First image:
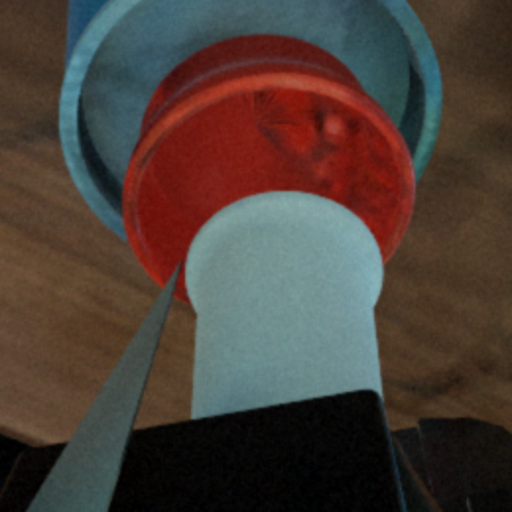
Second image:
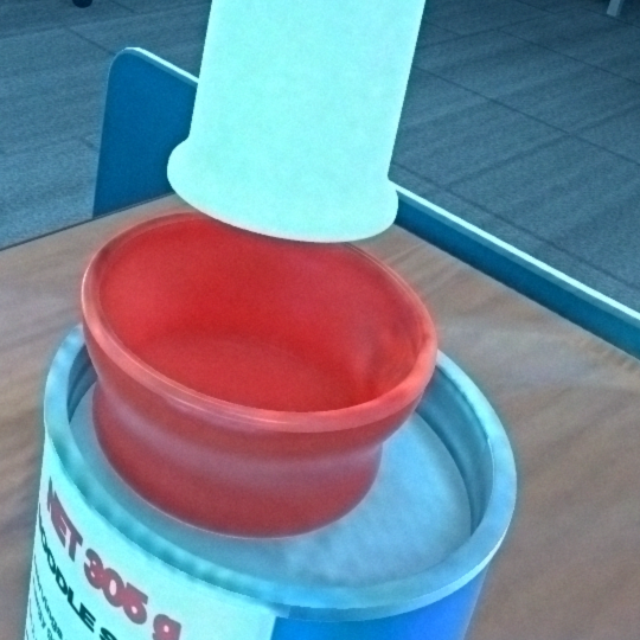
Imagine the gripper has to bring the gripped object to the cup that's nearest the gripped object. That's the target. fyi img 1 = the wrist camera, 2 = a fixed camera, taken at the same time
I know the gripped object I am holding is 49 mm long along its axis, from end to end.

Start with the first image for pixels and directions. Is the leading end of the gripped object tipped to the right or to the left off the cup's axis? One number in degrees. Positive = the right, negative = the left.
6
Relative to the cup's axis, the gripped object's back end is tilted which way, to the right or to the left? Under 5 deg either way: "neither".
Left
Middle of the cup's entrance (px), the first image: (271, 207)
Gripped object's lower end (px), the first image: (283, 269)
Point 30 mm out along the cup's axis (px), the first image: (296, 329)
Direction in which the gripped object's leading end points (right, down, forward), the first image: [-0.02, -0.53, 0.85]
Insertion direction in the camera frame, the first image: [-0.13, -0.52, 0.84]
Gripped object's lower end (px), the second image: (279, 192)
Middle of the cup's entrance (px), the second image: (259, 298)
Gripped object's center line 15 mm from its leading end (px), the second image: (301, 80)
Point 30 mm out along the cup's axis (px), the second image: (299, 94)
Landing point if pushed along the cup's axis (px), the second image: (259, 298)
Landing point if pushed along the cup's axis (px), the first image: (271, 207)
